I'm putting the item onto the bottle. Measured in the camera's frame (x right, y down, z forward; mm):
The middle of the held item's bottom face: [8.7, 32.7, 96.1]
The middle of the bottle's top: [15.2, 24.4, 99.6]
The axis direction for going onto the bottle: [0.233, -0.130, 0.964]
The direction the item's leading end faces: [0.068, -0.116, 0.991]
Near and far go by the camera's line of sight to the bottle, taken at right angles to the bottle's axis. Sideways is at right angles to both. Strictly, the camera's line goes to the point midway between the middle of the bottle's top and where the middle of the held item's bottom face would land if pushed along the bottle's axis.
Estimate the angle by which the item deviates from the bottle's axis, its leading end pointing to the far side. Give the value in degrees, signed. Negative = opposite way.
3
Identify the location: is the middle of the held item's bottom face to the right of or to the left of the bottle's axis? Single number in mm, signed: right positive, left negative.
-3
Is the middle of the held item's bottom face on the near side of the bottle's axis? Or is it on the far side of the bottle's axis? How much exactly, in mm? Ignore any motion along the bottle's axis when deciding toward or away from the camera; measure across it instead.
far side, 9 mm
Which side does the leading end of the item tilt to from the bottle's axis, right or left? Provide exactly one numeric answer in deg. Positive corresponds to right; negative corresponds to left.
-9
